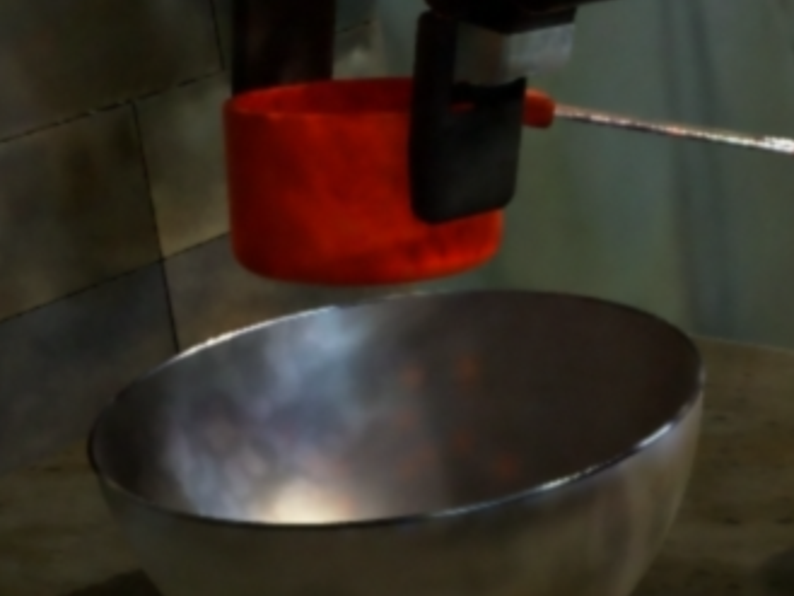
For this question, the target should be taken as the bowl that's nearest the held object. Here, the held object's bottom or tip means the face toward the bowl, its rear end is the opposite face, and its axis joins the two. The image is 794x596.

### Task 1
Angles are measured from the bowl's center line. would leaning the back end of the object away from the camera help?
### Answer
no
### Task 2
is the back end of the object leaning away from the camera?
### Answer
yes
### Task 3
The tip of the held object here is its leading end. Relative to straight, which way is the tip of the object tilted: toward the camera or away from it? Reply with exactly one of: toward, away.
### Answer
toward
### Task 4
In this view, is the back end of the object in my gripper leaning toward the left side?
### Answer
No
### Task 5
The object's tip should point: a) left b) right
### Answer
b
